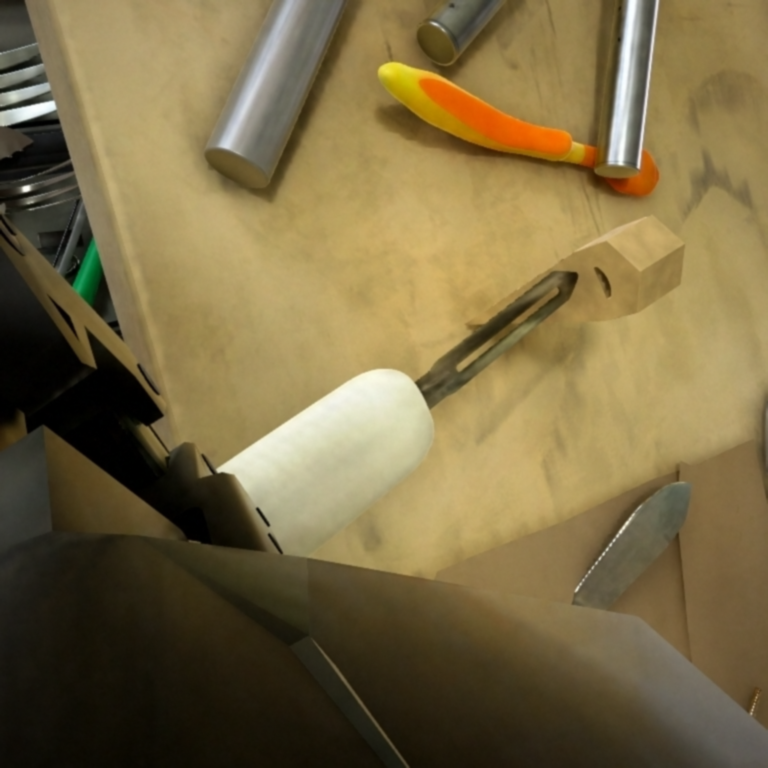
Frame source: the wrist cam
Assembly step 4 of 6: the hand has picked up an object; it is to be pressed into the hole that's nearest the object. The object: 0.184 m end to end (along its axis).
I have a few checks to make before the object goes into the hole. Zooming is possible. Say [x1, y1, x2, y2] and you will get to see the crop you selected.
[510, 190, 660, 340]
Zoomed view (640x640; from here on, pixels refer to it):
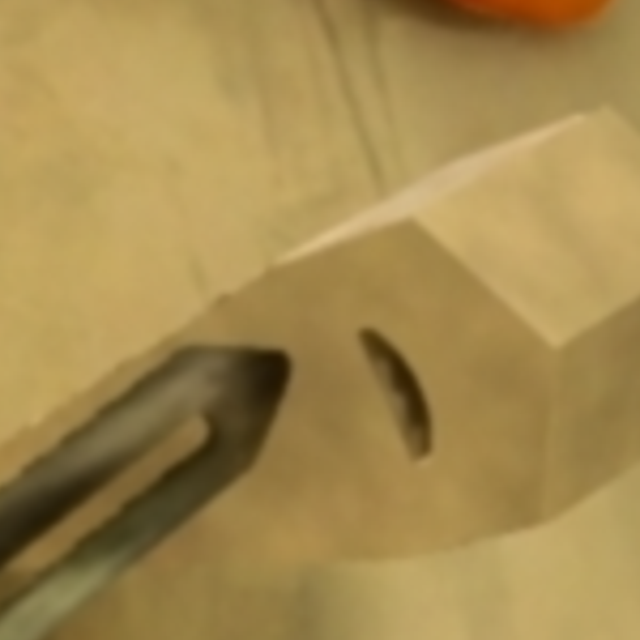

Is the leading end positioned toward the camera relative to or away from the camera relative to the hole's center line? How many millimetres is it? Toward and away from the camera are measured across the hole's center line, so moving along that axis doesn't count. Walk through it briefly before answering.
Leading end at (287, 359), hole at (403, 393)
Gap along the axis ≈ 6.9 mm
Pushed straight in, it lands at (347, 324)
Its miss has a component of 11.9 px away from the camera
Scale that way ≈ 11.13 px/mm
Offset = 11.9 / 11.13 = 1.1 mm
Final answer: away, 1.1 mm

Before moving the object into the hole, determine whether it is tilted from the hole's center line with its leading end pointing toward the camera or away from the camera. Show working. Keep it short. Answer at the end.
If it were straight, the object would be seen about 43° from end-on
It's seen about 47° from end-on
Its tail end leans 47 - 43 = 4° away from the camera, so its leading end points toward the camera
Final answer: toward

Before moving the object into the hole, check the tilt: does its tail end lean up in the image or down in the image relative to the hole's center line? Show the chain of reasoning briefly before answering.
Leading end at (287, 359)
20 mm back along its center line: (103, 494)
If it were straight, that would be at (104, 466)
The difference has a component of 24.0 px down in the image
At about 15.0 px/mm, that's 24.0 / 15.0 = 1.6 mm
Its tail end leans asin(1.6 / 20) = 5° that way, so its leading end points up in the image
Final answer: down

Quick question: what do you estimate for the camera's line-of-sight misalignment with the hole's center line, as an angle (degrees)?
41°

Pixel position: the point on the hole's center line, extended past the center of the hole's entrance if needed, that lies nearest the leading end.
(343, 430)
